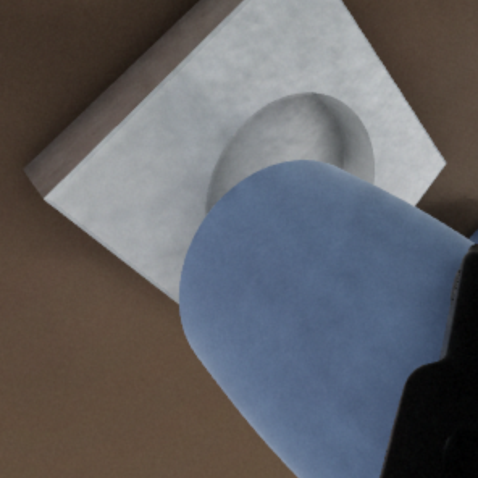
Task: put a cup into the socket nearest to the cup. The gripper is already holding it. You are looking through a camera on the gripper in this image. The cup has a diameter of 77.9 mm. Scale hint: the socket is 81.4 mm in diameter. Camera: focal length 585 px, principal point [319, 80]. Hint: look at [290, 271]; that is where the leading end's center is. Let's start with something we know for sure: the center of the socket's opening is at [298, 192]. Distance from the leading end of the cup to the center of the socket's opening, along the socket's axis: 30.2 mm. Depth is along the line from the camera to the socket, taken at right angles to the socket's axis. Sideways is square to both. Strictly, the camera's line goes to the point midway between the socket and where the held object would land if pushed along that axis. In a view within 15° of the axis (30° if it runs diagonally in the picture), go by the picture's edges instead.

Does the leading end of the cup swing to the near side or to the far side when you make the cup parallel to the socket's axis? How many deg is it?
near side, 7 deg
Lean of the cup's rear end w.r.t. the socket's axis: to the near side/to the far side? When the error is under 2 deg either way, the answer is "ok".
near side
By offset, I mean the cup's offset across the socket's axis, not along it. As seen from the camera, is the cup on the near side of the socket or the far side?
near
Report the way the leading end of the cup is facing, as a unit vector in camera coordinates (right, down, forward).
[-0.51, -0.09, 0.86]
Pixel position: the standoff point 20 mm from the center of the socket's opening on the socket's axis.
[328, 208]
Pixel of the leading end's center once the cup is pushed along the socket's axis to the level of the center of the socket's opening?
[246, 239]
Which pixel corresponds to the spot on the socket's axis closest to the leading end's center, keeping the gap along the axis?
[345, 217]
